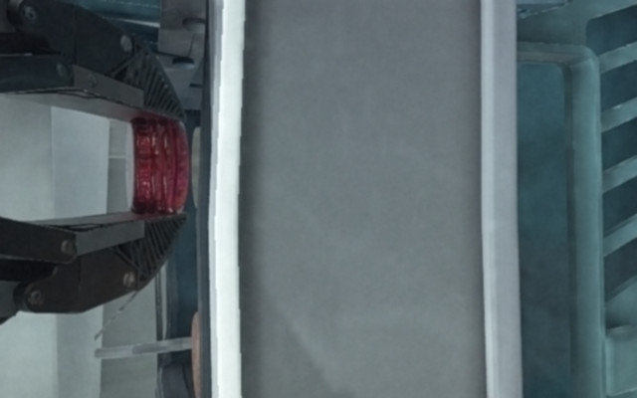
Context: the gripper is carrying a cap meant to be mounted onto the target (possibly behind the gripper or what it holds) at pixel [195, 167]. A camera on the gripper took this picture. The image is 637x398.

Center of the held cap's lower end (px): (180, 167)
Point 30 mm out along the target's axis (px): (115, 167)
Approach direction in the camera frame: [0.93, -0.02, 0.38]
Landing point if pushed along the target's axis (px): (195, 167)
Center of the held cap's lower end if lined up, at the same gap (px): (179, 167)
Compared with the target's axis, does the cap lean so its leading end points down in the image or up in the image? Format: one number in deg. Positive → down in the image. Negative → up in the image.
+1
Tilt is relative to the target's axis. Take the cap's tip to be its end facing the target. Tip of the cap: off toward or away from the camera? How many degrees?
Away, 7°
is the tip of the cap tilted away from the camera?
yes
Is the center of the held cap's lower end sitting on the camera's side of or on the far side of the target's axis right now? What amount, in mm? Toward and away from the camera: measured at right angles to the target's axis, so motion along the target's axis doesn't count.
Hard to tell from this view: probably between 10.0 mm to the camera's side and 5.0 mm to the far side. A closer look or another angle would help.
